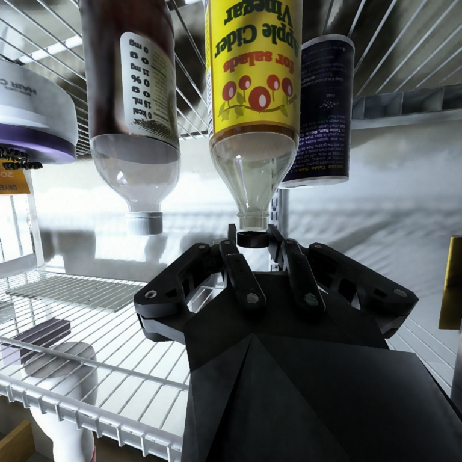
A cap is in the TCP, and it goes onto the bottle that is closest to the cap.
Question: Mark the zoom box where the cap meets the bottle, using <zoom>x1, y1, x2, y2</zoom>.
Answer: <zoom>210, 180, 310, 280</zoom>
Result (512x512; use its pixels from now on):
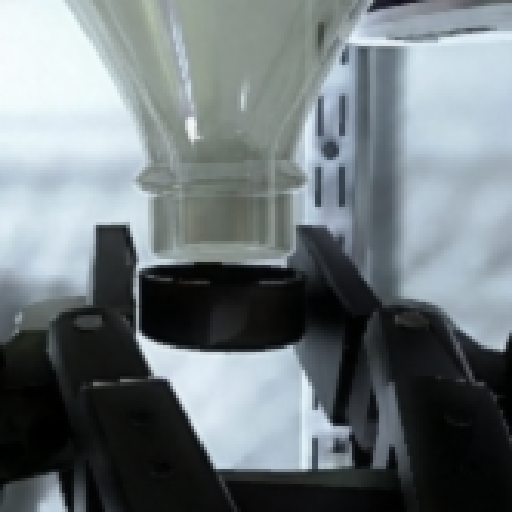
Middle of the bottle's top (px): (220, 254)
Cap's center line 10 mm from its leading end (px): (220, 327)
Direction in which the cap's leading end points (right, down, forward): [0.00, -0.99, -0.12]
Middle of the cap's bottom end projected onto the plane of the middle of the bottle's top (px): (221, 249)
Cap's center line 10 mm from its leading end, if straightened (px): (221, 327)

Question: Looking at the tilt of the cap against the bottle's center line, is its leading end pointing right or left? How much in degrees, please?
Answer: Right, 1°

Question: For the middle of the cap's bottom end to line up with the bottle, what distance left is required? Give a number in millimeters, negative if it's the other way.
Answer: 0.3

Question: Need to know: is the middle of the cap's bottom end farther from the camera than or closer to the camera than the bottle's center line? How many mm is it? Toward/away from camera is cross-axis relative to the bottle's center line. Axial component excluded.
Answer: Hard to tell from this view: somewhere between 3.0 mm farther and 22.0 mm farther. I'd look again from closer, or from another side.
